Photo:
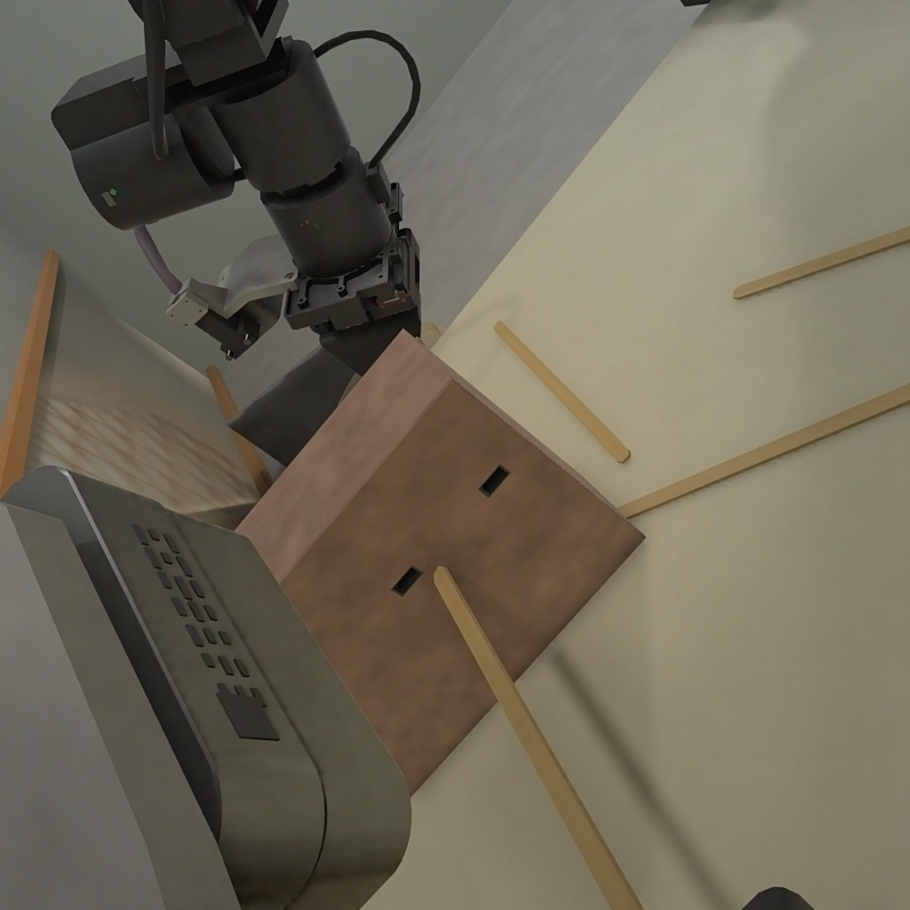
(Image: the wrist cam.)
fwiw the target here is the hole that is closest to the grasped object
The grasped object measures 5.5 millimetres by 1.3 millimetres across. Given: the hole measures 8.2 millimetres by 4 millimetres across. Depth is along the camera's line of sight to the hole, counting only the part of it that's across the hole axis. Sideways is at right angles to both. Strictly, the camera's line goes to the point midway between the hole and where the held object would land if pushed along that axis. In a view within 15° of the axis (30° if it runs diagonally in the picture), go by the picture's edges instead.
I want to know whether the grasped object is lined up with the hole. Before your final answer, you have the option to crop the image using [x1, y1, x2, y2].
[340, 510, 490, 660]
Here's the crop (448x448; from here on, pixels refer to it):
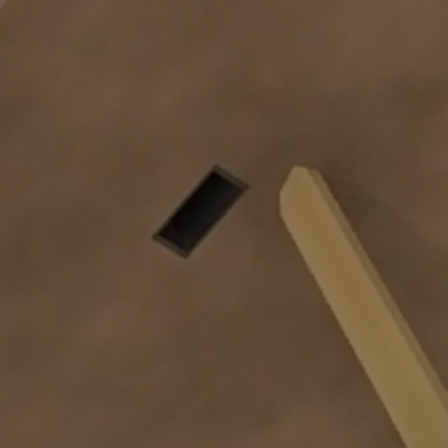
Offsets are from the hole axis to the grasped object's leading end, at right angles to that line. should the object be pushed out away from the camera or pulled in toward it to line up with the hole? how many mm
pushed out away from the camera, 1.6 mm
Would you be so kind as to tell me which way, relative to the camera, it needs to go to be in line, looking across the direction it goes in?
Away from the camera
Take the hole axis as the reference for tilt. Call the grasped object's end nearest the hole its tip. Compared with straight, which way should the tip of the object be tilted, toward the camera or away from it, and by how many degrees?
Away from the camera, 1.9°
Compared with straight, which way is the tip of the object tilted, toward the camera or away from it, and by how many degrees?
Toward the camera, 1.9°
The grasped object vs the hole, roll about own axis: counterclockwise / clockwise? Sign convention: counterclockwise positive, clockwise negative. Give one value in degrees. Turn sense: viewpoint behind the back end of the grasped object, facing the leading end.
17.2
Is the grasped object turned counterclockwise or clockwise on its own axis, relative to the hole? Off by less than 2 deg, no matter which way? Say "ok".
counterclockwise
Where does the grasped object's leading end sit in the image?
(292, 180)
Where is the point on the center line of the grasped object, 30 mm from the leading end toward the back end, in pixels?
(402, 375)
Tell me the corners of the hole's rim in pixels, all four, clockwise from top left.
(213, 170), (243, 189), (188, 253), (157, 234)
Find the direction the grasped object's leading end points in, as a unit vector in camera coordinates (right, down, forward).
[-0.32, -0.44, 0.84]
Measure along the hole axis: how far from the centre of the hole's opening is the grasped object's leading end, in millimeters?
5.1 mm
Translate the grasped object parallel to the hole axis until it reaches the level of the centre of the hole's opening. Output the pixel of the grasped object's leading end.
(276, 153)
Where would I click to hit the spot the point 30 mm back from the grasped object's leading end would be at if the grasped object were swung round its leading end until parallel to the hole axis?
(402, 365)
